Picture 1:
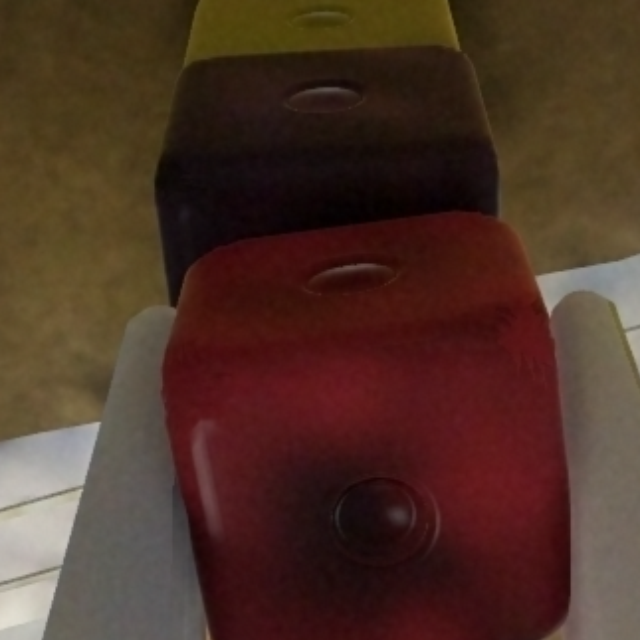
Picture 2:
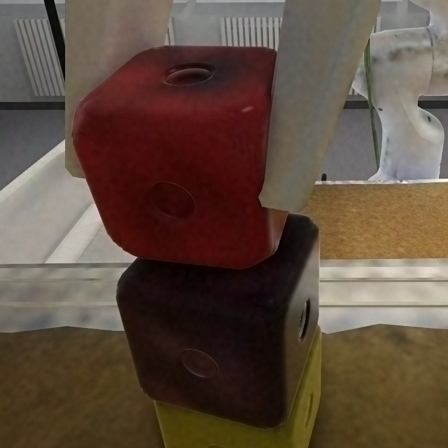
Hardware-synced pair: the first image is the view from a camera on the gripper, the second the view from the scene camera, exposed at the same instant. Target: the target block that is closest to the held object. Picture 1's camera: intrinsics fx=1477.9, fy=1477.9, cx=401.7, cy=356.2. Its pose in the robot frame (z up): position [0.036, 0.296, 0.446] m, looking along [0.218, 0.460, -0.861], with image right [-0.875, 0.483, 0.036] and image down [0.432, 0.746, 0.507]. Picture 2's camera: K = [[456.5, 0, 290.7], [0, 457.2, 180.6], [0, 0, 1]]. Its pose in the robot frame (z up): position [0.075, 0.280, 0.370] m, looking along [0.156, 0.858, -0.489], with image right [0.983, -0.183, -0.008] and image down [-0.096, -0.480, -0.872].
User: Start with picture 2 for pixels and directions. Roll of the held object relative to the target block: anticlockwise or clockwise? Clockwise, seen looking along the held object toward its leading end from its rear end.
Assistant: Anticlockwise

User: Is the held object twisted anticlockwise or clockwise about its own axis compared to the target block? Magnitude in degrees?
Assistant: 5 deg anticlockwise

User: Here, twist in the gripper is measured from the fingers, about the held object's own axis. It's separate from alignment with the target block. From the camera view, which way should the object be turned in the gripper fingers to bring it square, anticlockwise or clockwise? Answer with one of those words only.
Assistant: clockwise

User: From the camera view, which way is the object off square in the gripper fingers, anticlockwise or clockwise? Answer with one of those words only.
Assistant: anticlockwise

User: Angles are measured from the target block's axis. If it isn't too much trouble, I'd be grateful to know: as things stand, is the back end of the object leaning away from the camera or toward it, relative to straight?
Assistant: Toward

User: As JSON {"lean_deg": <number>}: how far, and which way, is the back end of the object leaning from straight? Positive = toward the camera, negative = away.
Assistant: {"lean_deg": 6}

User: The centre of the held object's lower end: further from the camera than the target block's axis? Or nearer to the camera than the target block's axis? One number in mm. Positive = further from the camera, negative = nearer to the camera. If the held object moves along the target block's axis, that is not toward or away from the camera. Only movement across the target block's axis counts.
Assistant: +5.1

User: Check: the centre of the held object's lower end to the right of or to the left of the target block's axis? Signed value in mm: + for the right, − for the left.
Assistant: -1.4

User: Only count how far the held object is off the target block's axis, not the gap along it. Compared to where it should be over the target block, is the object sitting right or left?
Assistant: left

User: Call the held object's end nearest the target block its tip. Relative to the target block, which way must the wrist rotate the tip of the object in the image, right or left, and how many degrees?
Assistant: Left, 4 degrees

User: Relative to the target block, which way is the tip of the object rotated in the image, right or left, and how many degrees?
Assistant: Right, 4 degrees
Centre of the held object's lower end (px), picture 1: [370, 367]
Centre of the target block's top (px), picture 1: [333, 315]
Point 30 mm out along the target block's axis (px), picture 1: [332, 480]
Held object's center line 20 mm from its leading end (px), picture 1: [375, 453]
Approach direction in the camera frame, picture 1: [-0.04, -0.51, 0.86]
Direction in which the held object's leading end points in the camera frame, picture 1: [-0.04, -0.39, 0.92]
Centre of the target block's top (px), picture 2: [225, 243]
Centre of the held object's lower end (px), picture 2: [216, 214]
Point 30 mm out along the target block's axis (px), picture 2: [212, 112]
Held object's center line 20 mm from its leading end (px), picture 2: [200, 136]
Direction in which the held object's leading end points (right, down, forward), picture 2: [0.05, 0.81, 0.59]
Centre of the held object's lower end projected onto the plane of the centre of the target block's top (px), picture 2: [217, 230]
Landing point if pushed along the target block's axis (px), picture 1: [369, 346]

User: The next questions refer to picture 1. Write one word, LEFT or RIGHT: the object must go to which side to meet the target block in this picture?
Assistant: LEFT

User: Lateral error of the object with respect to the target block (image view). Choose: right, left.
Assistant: Right
